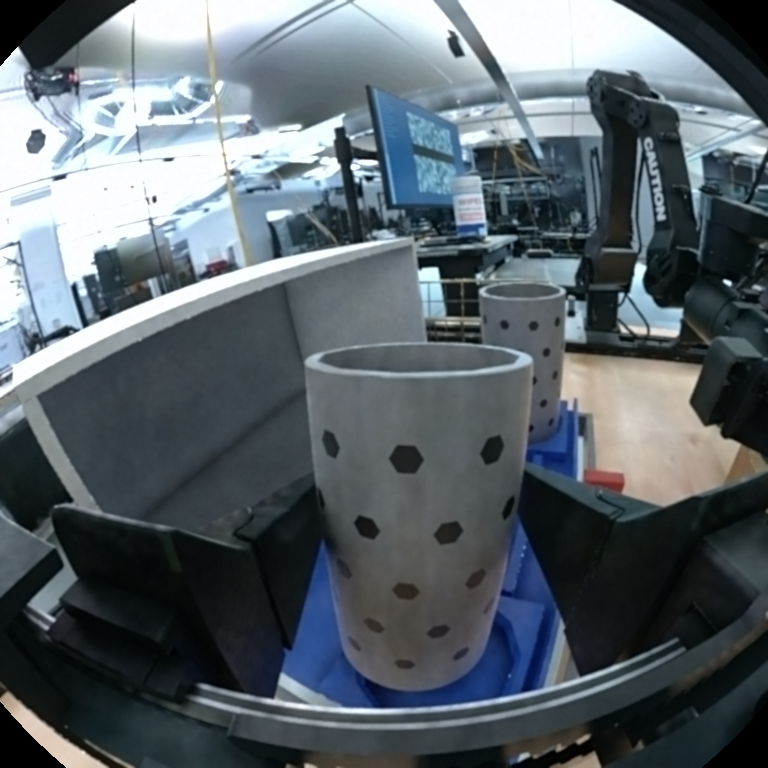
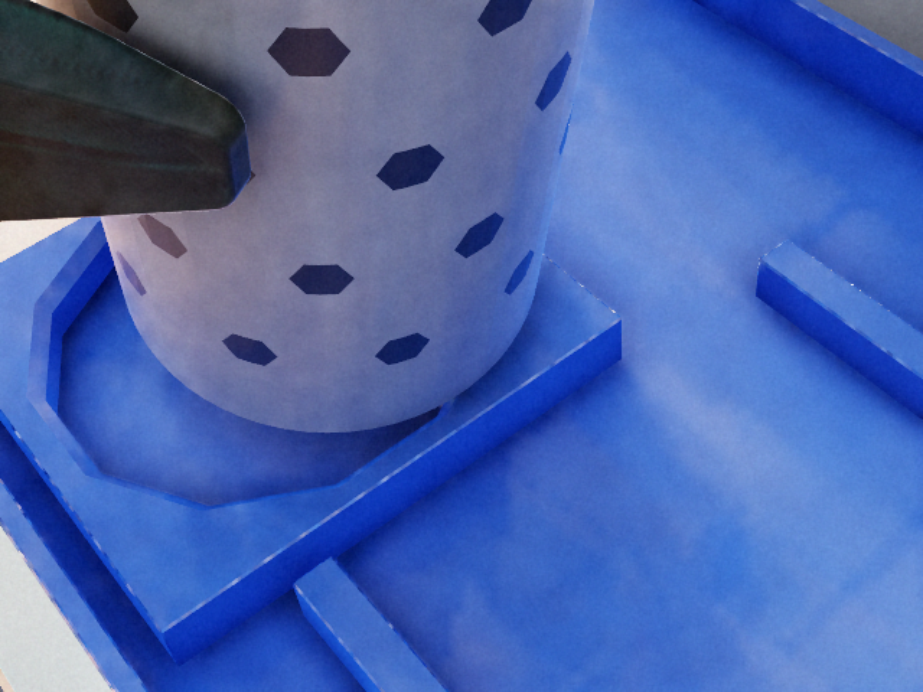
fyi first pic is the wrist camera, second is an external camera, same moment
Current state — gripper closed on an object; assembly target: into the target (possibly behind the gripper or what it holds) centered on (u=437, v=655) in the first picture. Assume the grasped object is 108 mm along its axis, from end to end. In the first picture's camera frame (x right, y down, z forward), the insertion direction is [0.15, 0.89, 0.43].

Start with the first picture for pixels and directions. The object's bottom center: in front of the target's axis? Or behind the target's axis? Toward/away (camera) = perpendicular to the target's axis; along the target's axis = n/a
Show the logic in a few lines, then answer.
The first picture: bottom at (414, 630), target at (437, 655)
The second picture: bottom at (331, 244), target at (258, 310)
Let g be the gap along the axis, d the offset away from the first picture's camera, and s the offset to the right in the first picture
s ≈ -7.1 mm
In the first picture it looks 11.9 mm out along the axis: 0.32 g + 0.94 d + 0.07 s = 11.9
In the second picture it looks 5.9 mm out along the axis: 0.69 g - 0.44 d - 0.57 s = 5.9
Solving: g = 9.1 mm, d = 10.1 mm
Answer: Behind
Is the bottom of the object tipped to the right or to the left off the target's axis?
Left
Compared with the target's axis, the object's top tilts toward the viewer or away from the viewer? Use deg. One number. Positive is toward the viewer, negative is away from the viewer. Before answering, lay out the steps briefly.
Bottom at (414, 630)
50 mm back along its center line: (417, 539)
If it were straight, that would be at (399, 566)
The difference has a component of 27.0 px away from the viewer
At about 2.55 px/mm, that's 27.0 / 2.55 = 10.6 mm
Its top leans asin(10.6 / 50) = 12° that way, so its bottom points toward the viewer
Answer: -12
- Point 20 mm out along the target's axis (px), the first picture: (435, 639)
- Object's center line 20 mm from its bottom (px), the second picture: (328, 158)
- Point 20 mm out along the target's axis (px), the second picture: (227, 210)
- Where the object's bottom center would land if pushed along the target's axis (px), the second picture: (342, 288)
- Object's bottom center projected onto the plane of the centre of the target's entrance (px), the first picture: (416, 638)
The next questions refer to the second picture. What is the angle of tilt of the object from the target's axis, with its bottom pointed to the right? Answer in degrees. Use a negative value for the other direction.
-5
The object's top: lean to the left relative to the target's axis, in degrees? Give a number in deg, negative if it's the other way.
-5
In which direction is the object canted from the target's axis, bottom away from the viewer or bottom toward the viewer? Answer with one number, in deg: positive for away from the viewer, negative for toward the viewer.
14
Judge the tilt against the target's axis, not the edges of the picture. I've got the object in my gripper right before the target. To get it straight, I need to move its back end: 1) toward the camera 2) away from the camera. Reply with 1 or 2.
2
